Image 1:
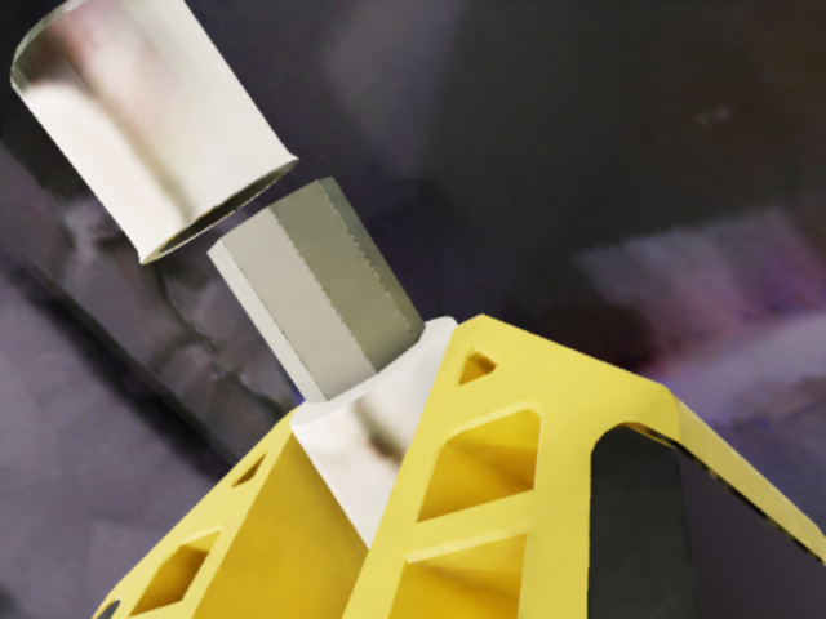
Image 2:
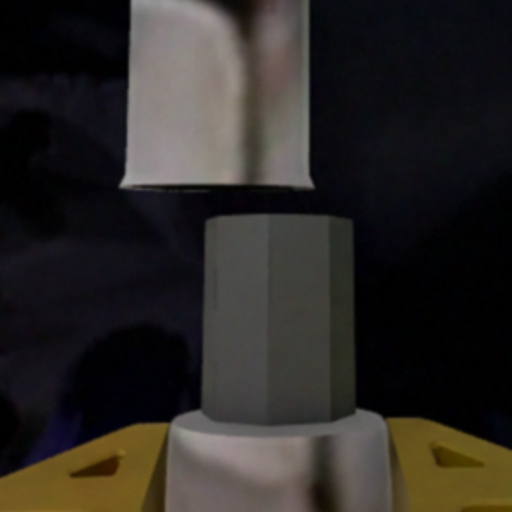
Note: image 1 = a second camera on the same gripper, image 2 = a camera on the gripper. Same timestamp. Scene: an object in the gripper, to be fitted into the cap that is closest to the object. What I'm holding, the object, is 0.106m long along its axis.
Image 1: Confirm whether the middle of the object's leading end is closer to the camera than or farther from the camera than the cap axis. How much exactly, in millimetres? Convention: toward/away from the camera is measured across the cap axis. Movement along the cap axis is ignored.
Closer, 6 mm

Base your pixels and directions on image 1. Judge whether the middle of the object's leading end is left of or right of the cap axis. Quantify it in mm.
Right, 5 mm

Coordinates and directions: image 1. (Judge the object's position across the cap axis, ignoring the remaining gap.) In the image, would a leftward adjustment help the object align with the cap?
Yes

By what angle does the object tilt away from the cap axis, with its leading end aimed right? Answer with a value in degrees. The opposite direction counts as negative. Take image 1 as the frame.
+3

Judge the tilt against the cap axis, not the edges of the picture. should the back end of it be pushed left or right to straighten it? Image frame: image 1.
right

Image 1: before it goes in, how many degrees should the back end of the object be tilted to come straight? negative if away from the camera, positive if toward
-4°

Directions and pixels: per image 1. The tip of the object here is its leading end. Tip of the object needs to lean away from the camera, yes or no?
No

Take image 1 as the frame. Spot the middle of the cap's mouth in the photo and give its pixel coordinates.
[222, 211]

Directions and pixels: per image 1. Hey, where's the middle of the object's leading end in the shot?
[270, 213]

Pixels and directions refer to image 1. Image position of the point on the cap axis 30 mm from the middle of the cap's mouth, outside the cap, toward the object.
[358, 396]

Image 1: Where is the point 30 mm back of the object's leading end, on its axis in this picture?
[403, 418]

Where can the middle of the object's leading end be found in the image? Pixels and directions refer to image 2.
[278, 219]

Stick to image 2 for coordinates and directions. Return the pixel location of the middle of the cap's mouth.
[218, 188]

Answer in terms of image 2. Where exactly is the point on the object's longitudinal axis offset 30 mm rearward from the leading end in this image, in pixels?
[279, 491]

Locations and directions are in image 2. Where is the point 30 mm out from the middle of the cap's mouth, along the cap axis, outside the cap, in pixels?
[215, 445]

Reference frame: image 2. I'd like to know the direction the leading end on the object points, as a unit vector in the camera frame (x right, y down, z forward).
[-0.01, -0.98, 0.20]

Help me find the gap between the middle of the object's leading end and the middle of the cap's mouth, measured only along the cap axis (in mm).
4 mm

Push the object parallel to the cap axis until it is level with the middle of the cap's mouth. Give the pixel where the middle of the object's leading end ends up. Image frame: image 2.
[278, 187]

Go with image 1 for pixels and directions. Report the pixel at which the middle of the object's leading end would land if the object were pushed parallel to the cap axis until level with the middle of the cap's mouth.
[251, 187]

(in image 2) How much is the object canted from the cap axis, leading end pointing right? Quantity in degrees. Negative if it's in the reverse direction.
0
